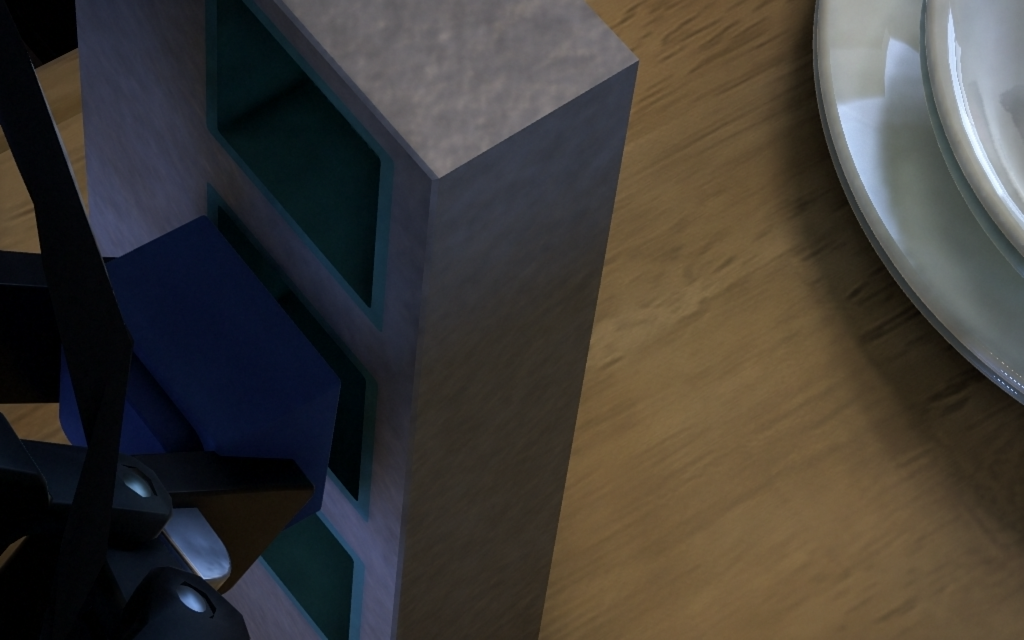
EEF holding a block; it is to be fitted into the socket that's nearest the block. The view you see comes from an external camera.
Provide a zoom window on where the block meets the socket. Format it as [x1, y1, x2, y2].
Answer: [0, 80, 500, 580]
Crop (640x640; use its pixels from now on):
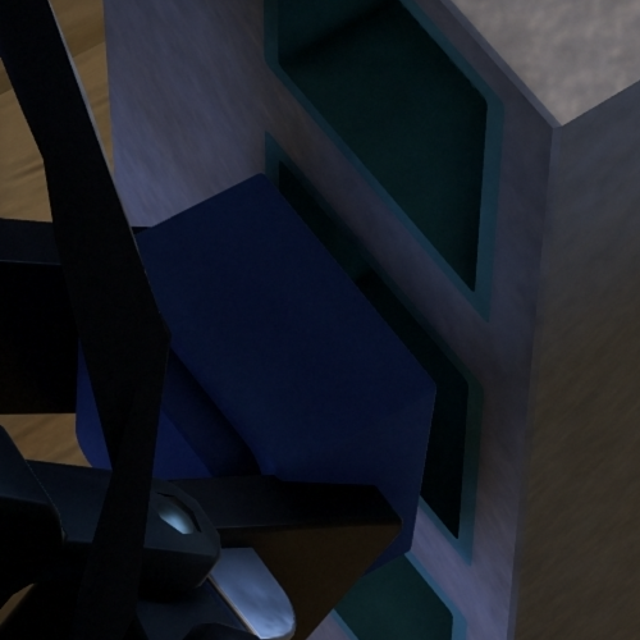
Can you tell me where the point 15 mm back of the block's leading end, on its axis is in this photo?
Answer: (218, 426)
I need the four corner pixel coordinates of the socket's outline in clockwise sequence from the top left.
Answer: (278, 157), (468, 383), (458, 541), (279, 325)
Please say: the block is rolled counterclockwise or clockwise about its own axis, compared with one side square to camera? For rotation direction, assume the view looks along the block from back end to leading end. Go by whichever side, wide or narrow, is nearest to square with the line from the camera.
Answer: counterclockwise
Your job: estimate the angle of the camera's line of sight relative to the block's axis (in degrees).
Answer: 69
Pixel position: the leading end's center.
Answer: (338, 362)
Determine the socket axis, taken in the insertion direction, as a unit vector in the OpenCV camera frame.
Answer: [0.79, -0.49, 0.37]
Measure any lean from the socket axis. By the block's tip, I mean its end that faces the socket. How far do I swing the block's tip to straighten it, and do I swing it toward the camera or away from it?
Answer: 4°, toward the camera
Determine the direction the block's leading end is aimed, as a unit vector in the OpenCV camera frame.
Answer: [0.79, -0.43, 0.43]
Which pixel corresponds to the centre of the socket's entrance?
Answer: (370, 352)
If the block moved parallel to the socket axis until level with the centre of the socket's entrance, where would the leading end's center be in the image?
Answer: (369, 344)
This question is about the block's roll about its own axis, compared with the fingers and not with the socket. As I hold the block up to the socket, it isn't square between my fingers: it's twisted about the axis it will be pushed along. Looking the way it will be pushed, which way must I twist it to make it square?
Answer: Clockwise
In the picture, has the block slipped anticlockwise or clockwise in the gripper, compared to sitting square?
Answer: anticlockwise
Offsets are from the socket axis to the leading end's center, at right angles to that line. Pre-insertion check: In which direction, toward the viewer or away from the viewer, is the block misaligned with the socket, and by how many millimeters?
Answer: Toward the viewer, 1 mm
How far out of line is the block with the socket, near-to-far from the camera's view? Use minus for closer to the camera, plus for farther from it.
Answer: -1 mm
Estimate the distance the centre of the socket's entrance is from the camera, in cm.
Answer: 45.0 cm
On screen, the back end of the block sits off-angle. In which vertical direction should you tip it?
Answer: Down
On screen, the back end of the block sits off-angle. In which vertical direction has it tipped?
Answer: Up
